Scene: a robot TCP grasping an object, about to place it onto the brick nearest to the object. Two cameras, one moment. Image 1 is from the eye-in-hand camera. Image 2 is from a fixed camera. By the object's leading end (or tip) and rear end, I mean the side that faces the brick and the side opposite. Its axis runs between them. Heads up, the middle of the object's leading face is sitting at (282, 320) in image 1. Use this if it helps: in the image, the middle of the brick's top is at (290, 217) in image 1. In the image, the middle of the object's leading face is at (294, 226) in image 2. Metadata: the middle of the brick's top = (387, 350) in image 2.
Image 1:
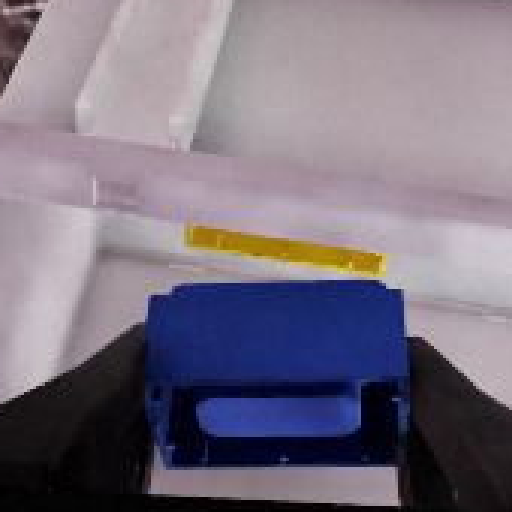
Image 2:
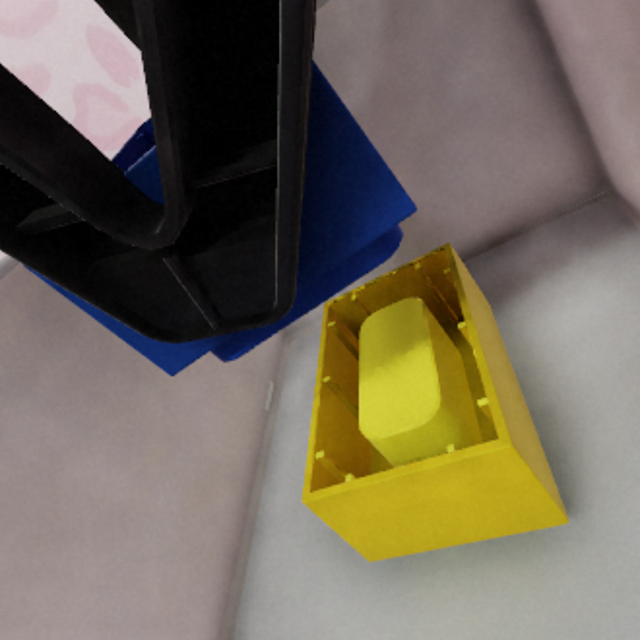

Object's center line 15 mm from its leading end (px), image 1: (279, 385)
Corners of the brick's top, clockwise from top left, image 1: (187, 150), (409, 185), (382, 279), (182, 247)
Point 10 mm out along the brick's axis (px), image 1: (285, 251)
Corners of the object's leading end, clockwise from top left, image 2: (234, 216), (343, 132), (412, 246), (218, 373)
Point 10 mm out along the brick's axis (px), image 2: (357, 313)
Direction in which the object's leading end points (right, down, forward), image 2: [0.62, 0.66, 0.43]
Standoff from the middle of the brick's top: 30.0 mm
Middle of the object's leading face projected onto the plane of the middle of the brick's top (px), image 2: (396, 353)
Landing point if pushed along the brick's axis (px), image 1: (297, 214)
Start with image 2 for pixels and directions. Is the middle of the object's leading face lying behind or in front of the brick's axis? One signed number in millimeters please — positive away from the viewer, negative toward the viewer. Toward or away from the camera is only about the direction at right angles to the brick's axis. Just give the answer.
-2.1
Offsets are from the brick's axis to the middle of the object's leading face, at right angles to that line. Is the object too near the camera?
Yes
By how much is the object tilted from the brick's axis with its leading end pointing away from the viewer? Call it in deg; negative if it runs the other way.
4
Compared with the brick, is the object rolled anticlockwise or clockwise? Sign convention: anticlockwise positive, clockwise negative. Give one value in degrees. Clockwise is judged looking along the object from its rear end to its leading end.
10
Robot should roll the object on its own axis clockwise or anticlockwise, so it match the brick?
clockwise
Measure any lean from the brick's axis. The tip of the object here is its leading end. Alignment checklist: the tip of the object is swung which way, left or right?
right
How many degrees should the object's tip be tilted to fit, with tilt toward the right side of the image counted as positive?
-3°
